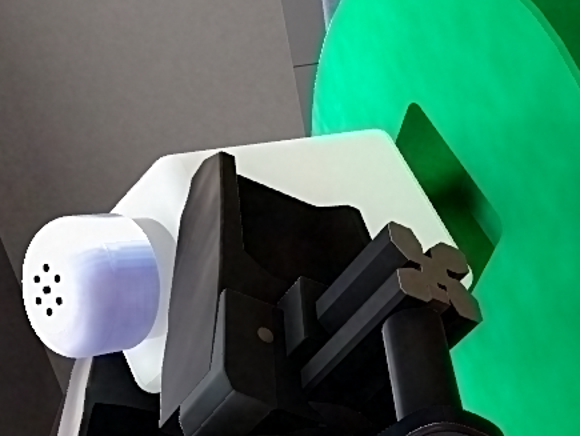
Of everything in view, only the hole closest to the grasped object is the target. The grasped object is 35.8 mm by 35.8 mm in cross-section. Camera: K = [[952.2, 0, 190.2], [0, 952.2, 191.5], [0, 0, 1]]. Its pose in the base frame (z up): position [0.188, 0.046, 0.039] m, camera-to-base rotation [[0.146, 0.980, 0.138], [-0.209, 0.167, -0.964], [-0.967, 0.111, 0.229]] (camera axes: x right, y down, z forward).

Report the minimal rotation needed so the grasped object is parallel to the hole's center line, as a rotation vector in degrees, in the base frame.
[23, 8, -5]
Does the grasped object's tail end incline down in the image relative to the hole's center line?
No
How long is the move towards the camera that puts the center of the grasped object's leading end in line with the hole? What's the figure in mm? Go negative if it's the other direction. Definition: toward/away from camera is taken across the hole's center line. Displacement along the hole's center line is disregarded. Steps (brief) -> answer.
Leading end at (373, 249), hole at (430, 218)
Gap along the axis ≈ 16.8 mm
Pushed straight in, it lands at (446, 232)
Its miss has a component of 12.5 px closer to the camera
Scale that way ≈ 2.57 px/mm
Offset = 12.5 / 2.57 = 4.9 mm
So: -4.9
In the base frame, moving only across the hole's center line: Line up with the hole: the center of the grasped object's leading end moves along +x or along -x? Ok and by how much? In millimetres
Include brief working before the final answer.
Move down in the image ≈ -3.6 mm, along [0.97, 0.20, -0.12]
Move farther from the camera ≈ 4.8 mm, along [0.24, -0.84, 0.49]
x: -3.6 × 0.97 + 4.8 × 0.24 = -2.3 mm
So: -x, 2.3 mm
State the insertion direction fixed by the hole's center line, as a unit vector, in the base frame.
[0.00, -0.51, -0.86]
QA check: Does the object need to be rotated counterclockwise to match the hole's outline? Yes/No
Yes
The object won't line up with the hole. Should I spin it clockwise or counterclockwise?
Spin it 11° counterclockwise.
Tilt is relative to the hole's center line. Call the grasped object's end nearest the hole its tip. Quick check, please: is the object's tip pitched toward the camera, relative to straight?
No
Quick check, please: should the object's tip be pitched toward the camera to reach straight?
Yes
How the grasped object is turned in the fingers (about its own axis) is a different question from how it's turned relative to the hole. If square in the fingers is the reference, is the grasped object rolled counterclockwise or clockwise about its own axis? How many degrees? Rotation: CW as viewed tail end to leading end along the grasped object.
Clockwise, 7°
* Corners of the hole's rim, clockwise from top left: (412, 95), (506, 226), (447, 338), (370, 212)
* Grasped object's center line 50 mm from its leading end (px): (180, 273)
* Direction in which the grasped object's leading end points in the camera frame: [0.75, -0.04, 0.66]
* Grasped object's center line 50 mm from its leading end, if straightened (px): (130, 303)
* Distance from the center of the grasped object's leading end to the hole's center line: 6.0 mm
